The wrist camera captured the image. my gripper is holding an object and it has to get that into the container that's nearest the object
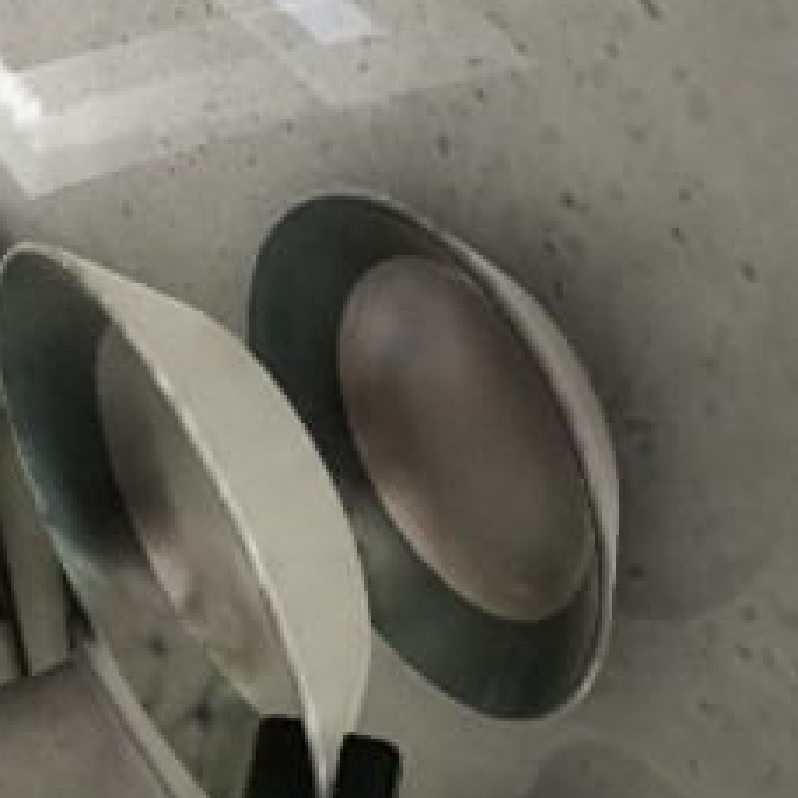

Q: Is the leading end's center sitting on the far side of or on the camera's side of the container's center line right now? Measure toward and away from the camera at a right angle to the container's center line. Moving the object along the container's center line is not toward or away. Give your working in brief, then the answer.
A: Leading end at [256, 505], container at [398, 469]
Gap along the axis ≈ 26.8 mm
Pushed straight in, it lands at [409, 434]
Its miss has a component of 24.7 px towards the camera
Scale that way ≈ 3.21 px/mm
Offset = 24.7 / 3.21 = 7.7 mm
Final answer: camera's side
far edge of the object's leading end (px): [200, 534]
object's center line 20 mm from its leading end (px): [130, 564]
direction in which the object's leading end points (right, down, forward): [0.81, -0.45, 0.38]
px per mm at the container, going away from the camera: 3.1
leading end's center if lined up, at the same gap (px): [252, 539]
